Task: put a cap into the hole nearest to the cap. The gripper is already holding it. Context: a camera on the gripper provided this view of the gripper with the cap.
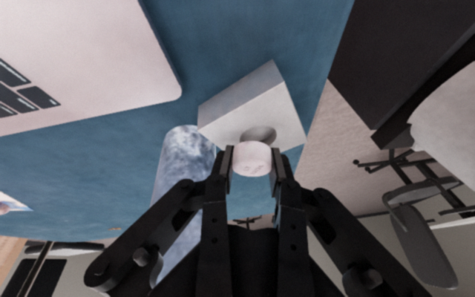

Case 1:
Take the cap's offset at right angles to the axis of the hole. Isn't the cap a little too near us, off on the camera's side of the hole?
Yes
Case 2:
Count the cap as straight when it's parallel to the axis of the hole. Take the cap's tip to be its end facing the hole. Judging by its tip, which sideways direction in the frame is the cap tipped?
Right
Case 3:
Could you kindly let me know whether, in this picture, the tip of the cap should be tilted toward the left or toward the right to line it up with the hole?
The tip should be tilted toward the left.
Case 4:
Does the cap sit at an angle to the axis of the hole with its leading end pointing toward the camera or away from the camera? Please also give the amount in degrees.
3 degrees toward
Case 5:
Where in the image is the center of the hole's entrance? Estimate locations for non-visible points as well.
(258, 138)
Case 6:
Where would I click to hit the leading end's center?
(252, 151)
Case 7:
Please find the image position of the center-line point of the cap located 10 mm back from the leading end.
(251, 161)
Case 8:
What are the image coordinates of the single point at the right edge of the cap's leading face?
(271, 150)
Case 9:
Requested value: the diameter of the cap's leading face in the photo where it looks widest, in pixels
37
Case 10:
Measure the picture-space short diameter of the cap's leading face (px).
19
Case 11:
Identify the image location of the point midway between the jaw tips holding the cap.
(251, 159)
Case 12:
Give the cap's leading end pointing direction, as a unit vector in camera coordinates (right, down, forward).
[0.07, -0.85, 0.52]
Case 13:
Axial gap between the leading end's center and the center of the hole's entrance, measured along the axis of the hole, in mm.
15.7 mm
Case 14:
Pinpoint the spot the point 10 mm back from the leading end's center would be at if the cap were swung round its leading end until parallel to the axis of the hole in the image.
(254, 160)
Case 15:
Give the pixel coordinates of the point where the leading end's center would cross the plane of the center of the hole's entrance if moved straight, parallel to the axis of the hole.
(249, 137)
